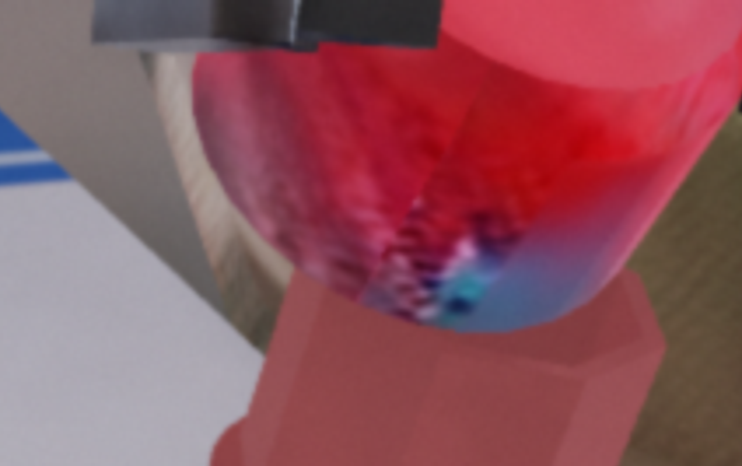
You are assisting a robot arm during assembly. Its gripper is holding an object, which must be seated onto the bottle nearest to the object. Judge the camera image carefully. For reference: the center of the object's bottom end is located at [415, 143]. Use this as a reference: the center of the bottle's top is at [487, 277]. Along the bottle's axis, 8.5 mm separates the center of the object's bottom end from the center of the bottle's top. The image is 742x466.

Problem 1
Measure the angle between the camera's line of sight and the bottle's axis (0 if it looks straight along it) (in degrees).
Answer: 65°

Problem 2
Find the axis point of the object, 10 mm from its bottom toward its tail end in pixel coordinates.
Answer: [480, 31]

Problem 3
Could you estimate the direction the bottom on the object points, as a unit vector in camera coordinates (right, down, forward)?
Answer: [-0.25, 0.50, 0.83]

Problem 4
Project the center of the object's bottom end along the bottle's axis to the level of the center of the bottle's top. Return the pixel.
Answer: [374, 264]

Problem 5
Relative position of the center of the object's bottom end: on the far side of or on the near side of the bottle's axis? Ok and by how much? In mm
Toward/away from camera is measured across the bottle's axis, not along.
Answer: Near side, 3.4 mm

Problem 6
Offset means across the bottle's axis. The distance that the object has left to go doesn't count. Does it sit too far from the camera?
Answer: No.

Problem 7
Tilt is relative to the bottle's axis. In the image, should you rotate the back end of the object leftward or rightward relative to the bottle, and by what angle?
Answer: Leftward, 9°

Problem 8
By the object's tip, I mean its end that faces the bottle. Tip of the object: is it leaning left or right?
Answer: Left.

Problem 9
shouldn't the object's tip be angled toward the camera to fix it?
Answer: yes

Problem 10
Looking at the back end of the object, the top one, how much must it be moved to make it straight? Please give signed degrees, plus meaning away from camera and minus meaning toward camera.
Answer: +20°

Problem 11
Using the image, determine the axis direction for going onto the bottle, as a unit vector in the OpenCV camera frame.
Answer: [-0.22, 0.78, 0.58]
